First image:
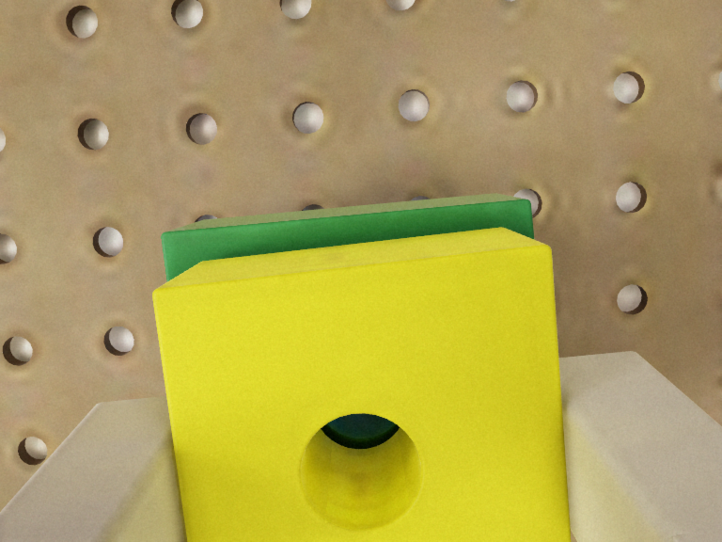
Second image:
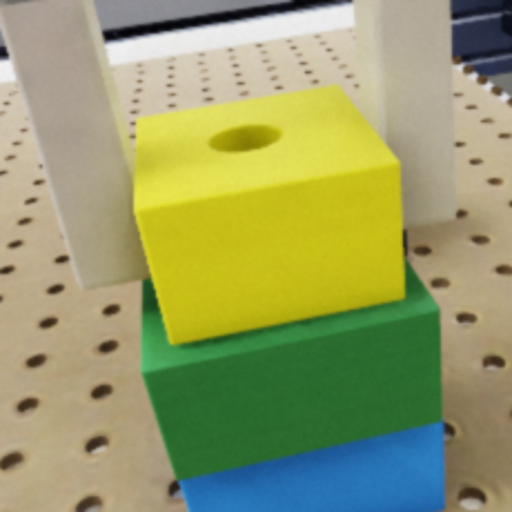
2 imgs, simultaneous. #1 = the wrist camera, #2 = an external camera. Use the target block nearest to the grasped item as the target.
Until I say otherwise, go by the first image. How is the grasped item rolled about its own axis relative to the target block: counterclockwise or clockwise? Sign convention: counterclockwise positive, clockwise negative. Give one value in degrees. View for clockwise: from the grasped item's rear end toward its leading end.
+1

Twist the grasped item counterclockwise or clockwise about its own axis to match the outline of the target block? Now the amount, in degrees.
Clockwise, 1 degree

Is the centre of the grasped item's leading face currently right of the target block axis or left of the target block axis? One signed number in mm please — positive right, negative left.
0

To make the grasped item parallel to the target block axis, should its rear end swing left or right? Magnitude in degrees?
Left, 1 degree

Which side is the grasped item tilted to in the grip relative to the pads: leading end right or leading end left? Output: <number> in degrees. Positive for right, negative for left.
0

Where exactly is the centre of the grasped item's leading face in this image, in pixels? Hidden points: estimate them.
(369, 402)

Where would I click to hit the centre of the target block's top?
(366, 401)

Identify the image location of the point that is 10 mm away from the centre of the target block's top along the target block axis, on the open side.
(367, 420)

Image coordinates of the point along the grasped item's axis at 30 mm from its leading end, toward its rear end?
(373, 472)

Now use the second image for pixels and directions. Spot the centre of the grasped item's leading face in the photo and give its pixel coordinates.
(272, 261)

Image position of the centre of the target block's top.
(271, 264)

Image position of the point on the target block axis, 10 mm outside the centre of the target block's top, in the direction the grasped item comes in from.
(264, 226)

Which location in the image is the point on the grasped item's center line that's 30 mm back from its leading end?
(252, 136)

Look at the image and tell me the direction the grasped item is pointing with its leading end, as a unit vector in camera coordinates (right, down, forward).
[0.10, 0.82, 0.56]

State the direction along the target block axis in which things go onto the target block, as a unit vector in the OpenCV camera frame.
[0.12, 0.82, 0.56]

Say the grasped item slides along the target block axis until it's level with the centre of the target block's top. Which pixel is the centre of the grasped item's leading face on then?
(272, 264)

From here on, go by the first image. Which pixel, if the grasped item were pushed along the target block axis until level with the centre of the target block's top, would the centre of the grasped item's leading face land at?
(369, 401)
